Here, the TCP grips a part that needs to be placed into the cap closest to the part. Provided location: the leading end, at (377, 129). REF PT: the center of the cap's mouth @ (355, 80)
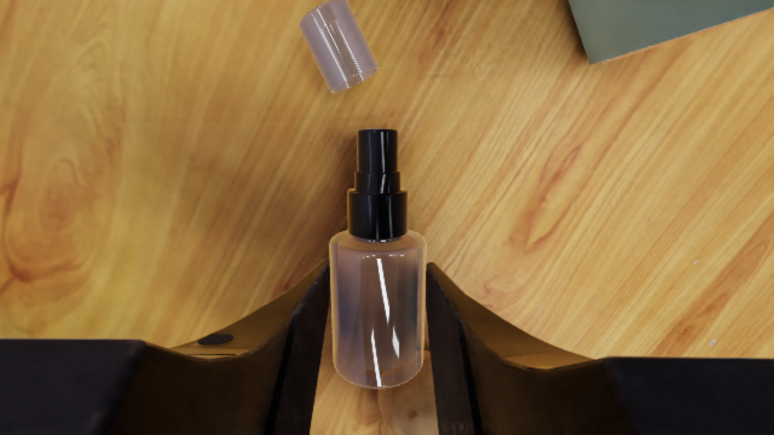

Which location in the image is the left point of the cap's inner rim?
(333, 92)

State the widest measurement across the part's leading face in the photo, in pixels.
41 px

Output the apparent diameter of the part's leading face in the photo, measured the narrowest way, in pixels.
1 px

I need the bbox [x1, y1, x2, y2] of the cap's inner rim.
[333, 68, 377, 92]

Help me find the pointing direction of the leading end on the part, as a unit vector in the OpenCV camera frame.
[0.00, -0.98, -0.22]

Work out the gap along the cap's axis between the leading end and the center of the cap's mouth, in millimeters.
18.7 mm

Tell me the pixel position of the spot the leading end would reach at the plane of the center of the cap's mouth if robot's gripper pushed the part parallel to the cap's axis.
(353, 79)

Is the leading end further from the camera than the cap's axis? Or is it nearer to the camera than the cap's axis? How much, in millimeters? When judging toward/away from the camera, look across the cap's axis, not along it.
Unclear from this view: somewhere between 14.0 mm nearer and 2.0 mm nearer. I'd look again from closer, or from another side.

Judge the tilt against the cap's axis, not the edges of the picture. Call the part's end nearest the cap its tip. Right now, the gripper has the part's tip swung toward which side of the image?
Right

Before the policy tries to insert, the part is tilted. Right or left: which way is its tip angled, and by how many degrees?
Right, 26 degrees
